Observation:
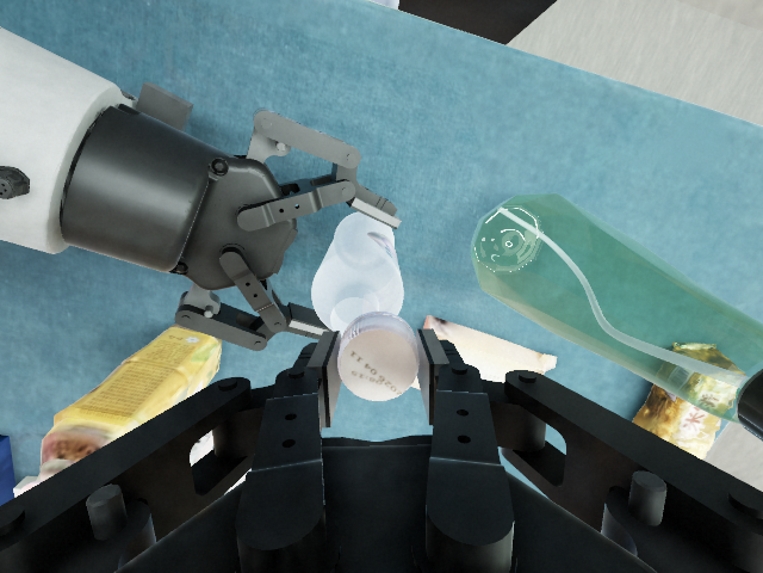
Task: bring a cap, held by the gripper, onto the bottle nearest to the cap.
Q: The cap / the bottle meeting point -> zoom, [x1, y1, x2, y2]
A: [300, 240, 450, 390]
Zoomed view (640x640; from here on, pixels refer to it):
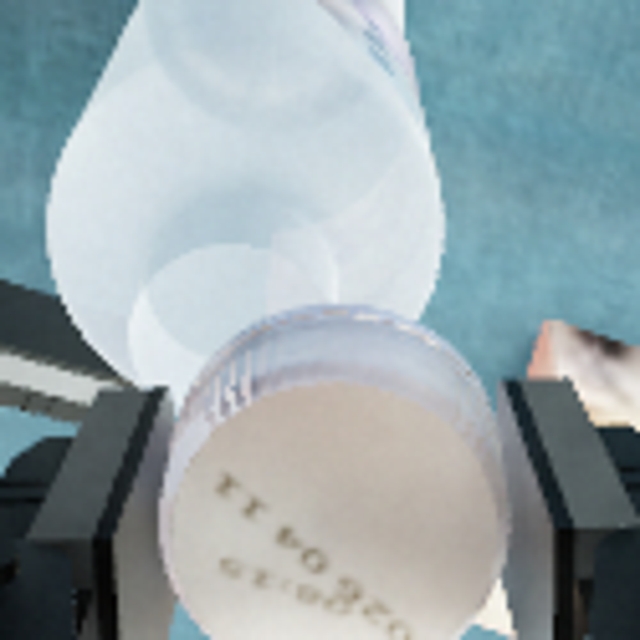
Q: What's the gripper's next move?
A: Swing the cap's tail end 7 degrees away from the viewer, pivoting on its leading end. Shift the cap 12 mm to the left and 2 mm away from the viewer. Then push it straight on.
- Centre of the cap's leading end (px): x=336, y=458
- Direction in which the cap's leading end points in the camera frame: [-0.01, -0.21, 0.98]
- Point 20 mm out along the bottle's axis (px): x=224, y=415
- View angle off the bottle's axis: 25 degrees
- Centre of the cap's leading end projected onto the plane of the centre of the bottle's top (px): x=330, y=325
